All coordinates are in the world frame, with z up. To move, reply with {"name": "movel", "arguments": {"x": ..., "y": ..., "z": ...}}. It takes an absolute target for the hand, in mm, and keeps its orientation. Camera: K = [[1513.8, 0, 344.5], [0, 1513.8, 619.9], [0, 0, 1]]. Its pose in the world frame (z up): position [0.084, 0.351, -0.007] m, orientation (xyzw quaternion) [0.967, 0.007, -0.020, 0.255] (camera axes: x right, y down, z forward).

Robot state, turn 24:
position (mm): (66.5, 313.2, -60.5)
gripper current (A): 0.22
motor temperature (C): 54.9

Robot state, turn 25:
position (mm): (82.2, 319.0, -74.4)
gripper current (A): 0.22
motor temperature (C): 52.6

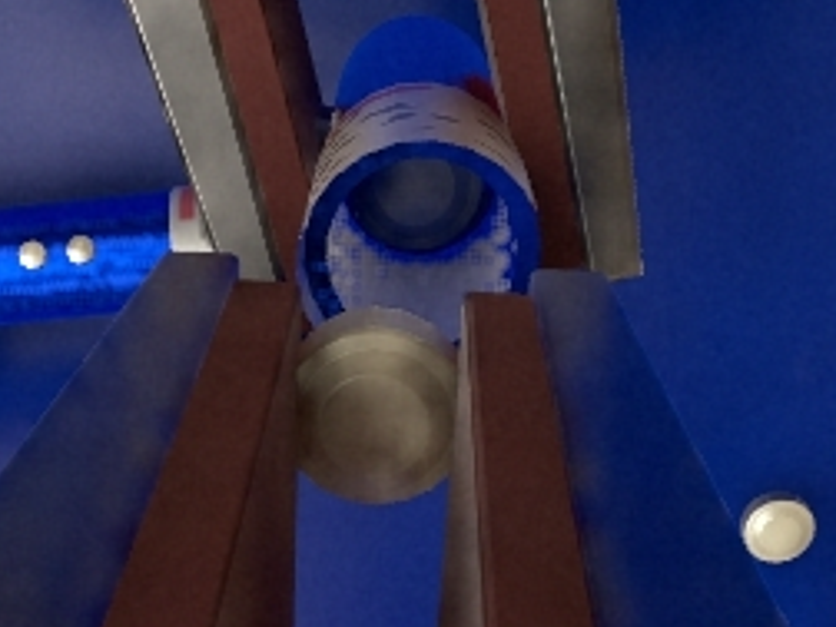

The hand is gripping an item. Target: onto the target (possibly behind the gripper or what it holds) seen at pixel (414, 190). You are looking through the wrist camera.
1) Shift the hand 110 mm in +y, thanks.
{"name": "movel", "arguments": {"x": 82.2, "y": 429.0, "z": -74.4}}

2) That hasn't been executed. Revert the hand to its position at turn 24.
{"name": "movel", "arguments": {"x": 66.5, "y": 313.2, "z": -60.5}}

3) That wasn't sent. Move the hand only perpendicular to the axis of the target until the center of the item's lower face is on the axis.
{"name": "movel", "arguments": {"x": 83.9, "y": 321.0, "z": -74.4}}
